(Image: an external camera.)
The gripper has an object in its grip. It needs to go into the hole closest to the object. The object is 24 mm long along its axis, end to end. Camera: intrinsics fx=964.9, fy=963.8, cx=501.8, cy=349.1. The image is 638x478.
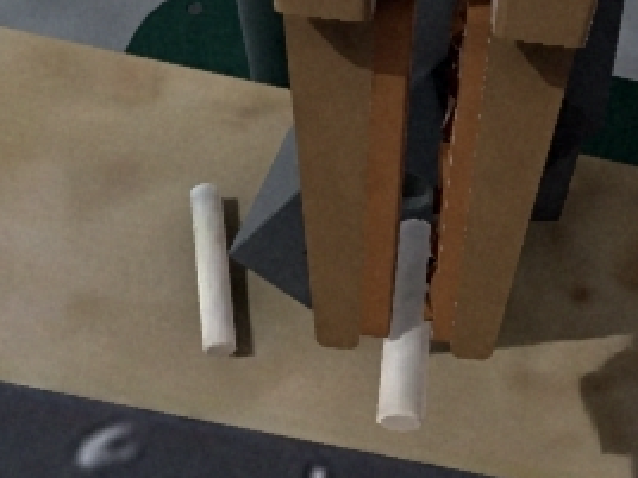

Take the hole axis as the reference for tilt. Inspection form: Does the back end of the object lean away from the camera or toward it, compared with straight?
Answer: The back end leans 7° away from the camera.

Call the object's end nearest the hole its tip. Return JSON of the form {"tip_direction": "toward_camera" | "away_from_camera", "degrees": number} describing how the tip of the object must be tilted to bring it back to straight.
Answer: {"tip_direction": "away_from_camera", "degrees": 7}

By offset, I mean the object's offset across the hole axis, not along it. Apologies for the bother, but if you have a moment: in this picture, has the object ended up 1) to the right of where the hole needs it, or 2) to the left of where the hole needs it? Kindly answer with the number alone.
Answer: 1

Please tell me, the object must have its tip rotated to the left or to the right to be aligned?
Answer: To the right.

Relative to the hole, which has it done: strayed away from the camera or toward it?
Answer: toward

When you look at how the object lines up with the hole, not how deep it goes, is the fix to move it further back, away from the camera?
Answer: Yes

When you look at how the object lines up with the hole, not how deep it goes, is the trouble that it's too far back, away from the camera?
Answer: No
